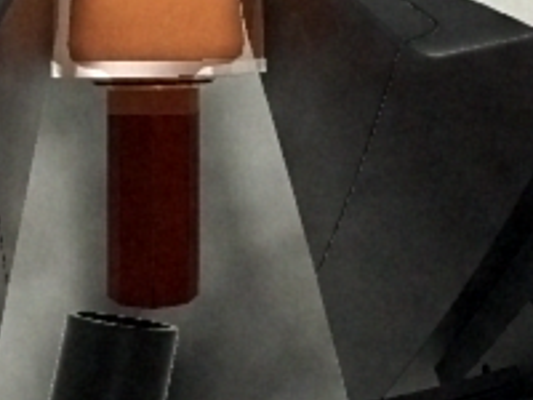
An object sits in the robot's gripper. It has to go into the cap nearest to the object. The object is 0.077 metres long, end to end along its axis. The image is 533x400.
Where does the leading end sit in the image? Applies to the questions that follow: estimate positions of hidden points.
(152, 295)

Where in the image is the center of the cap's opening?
(123, 320)

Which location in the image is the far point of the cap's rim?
(124, 316)

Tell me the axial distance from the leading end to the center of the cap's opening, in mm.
5 mm

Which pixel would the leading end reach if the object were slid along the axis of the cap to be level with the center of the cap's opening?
(146, 328)

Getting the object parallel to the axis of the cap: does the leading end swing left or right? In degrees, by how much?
left, 9°

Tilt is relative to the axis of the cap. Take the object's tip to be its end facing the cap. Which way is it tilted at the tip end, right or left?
right

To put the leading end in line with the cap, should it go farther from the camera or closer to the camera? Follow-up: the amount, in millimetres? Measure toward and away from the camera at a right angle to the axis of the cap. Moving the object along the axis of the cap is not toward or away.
Can't tell exactly from this view: somewhere between 5 mm closer and 13 mm farther. A closer look or another angle would help.

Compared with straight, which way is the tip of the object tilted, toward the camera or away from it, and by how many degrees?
Away from the camera, 14°

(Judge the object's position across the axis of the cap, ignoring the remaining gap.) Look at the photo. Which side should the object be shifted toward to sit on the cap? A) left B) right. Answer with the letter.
A
